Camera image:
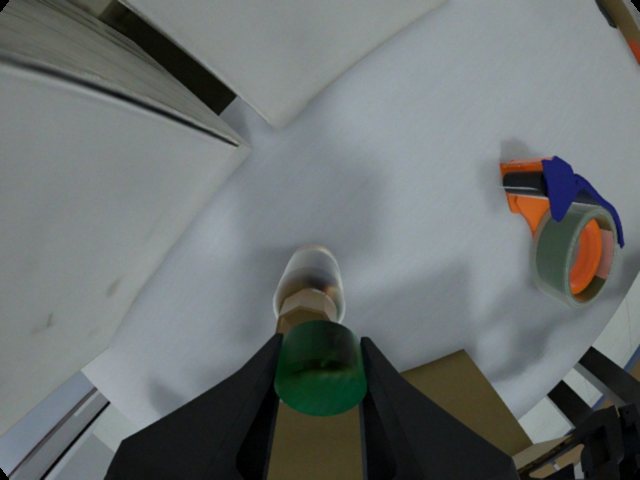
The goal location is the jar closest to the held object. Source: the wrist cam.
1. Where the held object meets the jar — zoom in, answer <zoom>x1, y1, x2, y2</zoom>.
<zoom>240, 250, 400, 410</zoom>
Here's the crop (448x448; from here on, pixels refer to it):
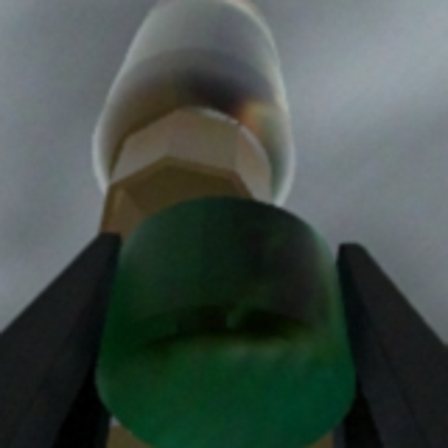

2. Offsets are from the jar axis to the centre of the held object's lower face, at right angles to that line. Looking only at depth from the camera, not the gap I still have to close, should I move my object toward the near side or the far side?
Toward the near side.

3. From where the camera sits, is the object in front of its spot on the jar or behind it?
behind

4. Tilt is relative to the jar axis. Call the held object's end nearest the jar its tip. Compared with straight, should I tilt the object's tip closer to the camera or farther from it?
Farther from the camera.
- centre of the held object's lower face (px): x=227, y=282
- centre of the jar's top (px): x=182, y=236
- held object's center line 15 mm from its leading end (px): x=223, y=358
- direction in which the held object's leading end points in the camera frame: [0.03, -0.32, 0.95]
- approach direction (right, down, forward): [0.03, -0.19, 0.98]
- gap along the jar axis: 6.6 mm
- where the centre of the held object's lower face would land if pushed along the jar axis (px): x=228, y=258
